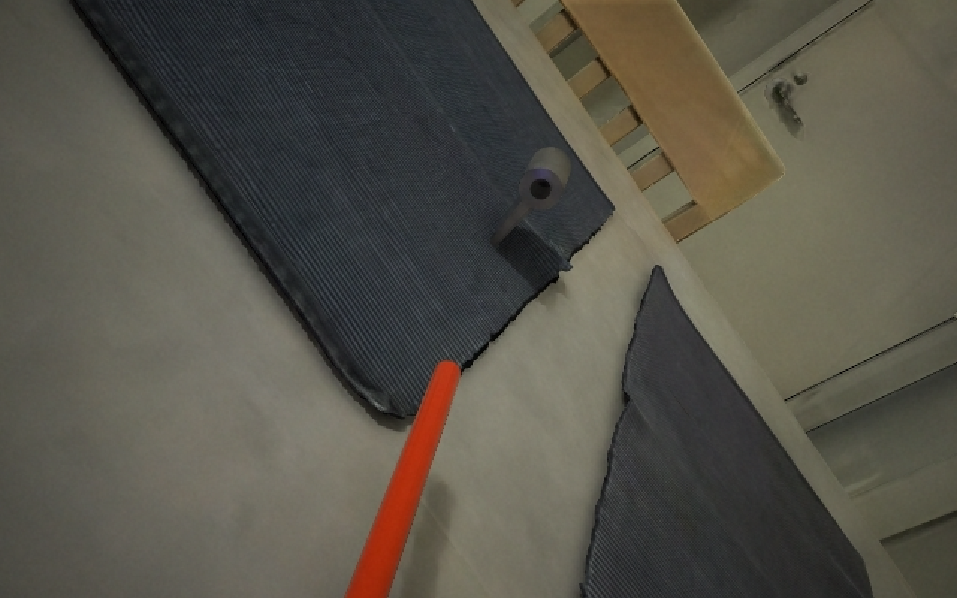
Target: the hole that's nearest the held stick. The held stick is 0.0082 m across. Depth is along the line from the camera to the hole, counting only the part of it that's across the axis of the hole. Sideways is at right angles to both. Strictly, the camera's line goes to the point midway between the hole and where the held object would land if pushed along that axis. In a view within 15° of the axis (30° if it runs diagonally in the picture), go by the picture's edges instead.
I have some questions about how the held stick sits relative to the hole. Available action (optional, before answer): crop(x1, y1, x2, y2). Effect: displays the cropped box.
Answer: crop(360, 90, 730, 460)
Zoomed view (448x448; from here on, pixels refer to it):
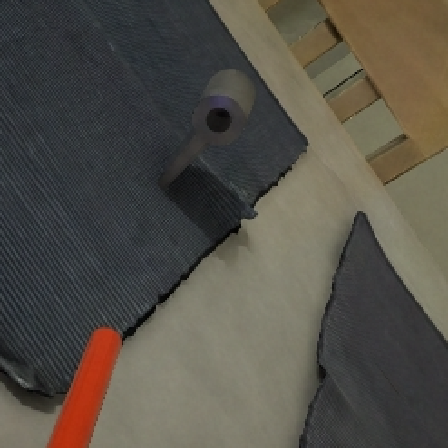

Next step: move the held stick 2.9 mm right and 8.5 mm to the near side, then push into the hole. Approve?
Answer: No. Tilt the held stick's back end 3° left and 3° to the far side, pivoting on its leading end. Then make that move, and push it straight in.

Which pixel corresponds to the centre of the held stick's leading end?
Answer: (106, 340)

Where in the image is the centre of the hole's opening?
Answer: (218, 120)

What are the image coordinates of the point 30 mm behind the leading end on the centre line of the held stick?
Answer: (82, 406)

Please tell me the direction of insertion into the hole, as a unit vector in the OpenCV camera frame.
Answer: [0.21, -0.43, 0.88]

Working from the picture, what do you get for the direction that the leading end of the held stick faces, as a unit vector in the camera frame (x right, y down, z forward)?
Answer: [0.14, -0.40, 0.90]

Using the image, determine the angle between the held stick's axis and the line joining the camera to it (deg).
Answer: 31°

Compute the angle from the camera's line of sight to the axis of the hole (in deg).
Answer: 19°

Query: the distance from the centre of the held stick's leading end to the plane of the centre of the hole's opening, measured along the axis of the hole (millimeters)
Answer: 164.3 mm

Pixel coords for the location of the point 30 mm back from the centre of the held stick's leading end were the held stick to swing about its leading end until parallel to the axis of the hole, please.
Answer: (73, 408)

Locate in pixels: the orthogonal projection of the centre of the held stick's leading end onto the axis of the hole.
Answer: (128, 319)

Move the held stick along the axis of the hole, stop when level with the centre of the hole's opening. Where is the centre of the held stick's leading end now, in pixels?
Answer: (203, 135)

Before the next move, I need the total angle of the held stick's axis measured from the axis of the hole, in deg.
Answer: 4°
